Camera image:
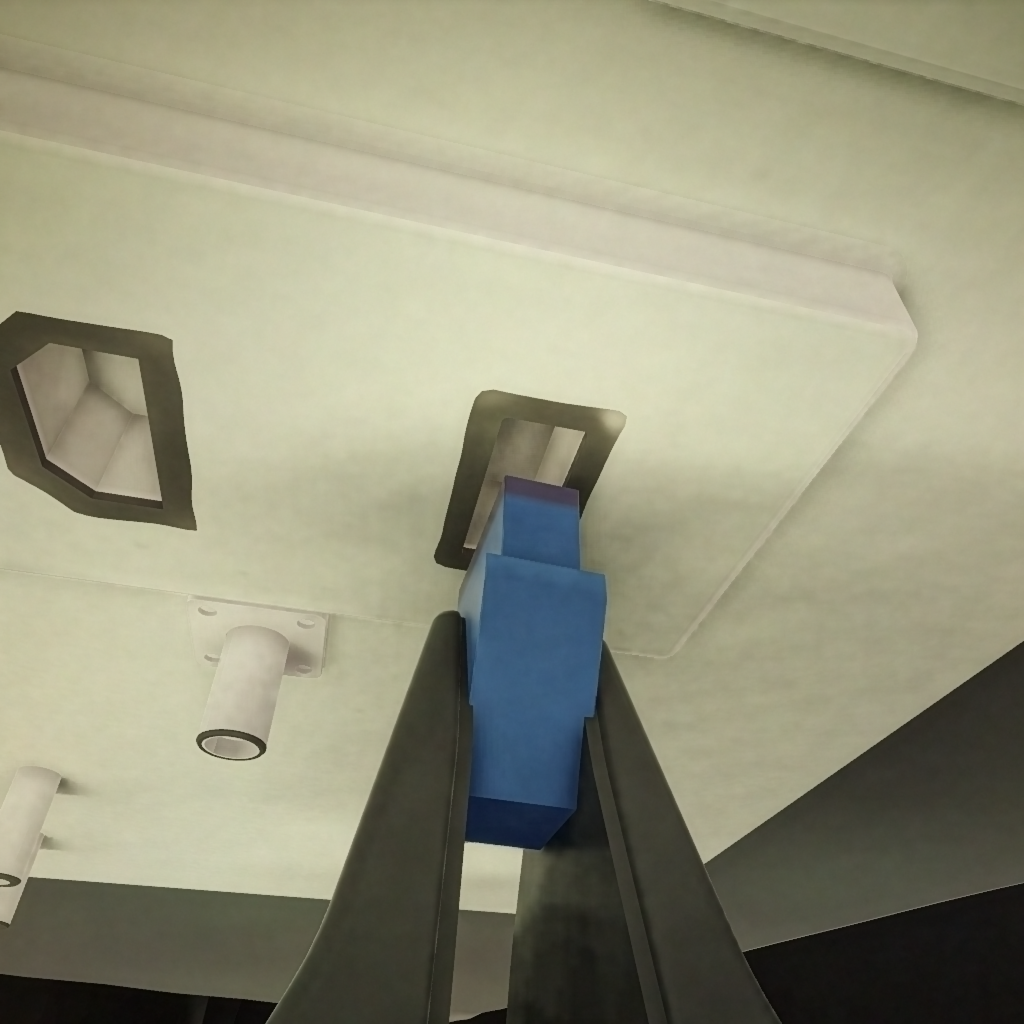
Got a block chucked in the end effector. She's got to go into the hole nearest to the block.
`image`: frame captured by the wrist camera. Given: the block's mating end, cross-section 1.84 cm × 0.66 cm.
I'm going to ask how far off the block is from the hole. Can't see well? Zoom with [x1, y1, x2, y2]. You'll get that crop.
[230, 320, 850, 940]
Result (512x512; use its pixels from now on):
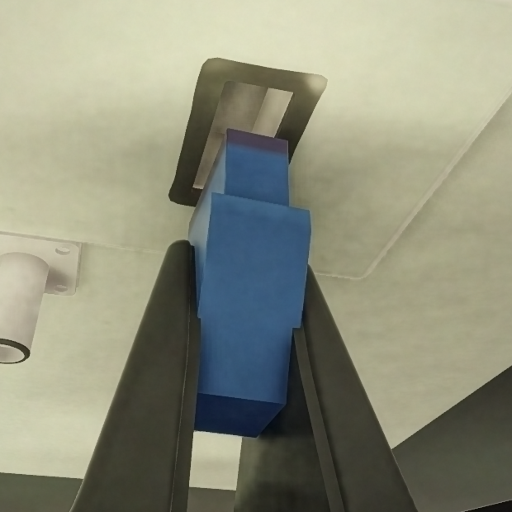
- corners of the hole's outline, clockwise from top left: (225, 79), (297, 92), (249, 202), (189, 193)
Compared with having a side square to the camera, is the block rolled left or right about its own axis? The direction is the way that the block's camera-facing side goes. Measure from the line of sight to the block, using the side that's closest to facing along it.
right
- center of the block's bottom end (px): (234, 185)
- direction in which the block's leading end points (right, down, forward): [0.03, -0.77, 0.64]
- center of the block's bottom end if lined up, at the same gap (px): (238, 162)
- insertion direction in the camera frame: [0.02, -0.77, 0.64]
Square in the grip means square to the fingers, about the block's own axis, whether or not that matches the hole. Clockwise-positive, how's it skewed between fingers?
+2.3°
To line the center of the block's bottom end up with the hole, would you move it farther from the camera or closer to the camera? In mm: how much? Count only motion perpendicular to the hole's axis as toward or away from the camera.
closer, 4 mm
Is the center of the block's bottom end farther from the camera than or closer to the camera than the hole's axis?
farther
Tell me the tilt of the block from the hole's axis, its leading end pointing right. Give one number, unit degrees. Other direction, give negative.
0.9
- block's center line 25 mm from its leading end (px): (226, 408)
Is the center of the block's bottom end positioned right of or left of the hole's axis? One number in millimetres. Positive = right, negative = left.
0
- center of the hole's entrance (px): (238, 147)
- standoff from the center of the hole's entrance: 2 mm
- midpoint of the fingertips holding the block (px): (233, 292)
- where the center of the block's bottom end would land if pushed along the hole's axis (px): (234, 171)
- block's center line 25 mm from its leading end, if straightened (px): (230, 407)
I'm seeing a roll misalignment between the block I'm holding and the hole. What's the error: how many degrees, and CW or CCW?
2.1° CW
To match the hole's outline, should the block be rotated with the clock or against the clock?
against
